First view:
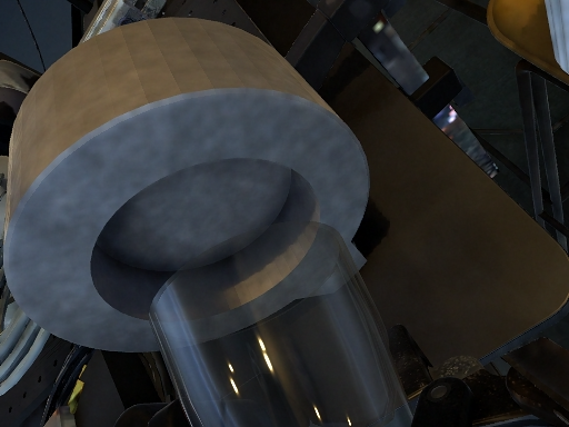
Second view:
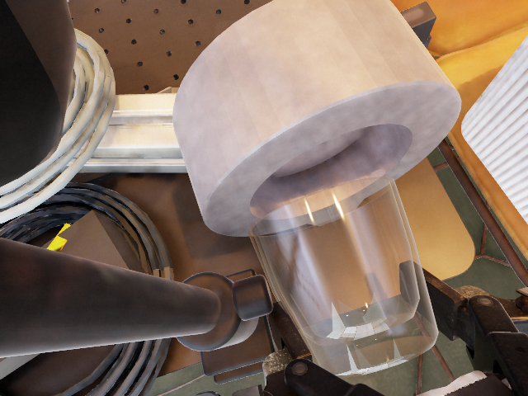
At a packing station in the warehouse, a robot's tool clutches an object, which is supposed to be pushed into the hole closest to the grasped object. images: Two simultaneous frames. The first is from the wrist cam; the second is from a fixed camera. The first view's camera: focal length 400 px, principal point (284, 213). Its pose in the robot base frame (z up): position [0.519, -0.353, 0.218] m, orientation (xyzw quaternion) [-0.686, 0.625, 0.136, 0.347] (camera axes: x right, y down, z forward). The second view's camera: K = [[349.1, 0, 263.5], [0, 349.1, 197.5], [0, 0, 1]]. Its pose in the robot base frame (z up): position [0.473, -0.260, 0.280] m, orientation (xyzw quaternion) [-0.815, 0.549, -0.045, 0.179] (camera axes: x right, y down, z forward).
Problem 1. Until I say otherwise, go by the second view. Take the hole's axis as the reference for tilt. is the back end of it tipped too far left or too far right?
left
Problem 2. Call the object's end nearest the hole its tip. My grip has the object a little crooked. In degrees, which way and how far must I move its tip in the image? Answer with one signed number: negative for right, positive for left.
5°
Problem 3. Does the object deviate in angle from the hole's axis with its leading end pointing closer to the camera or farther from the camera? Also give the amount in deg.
4° closer
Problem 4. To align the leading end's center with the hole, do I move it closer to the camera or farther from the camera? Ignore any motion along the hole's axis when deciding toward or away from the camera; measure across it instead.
Closer
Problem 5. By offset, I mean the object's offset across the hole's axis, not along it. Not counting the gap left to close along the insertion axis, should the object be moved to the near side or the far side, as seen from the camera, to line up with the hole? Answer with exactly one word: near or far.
near
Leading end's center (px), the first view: (253, 288)
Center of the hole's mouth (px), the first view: (217, 252)
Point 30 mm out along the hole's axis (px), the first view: (247, 327)
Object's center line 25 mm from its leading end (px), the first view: (280, 349)
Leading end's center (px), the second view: (320, 210)
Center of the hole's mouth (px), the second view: (330, 179)
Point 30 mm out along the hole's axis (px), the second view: (359, 239)
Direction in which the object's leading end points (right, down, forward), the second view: [-0.30, -0.91, 0.28]
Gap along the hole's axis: 5.5 mm
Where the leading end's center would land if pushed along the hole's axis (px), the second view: (315, 201)
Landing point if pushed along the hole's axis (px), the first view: (248, 277)
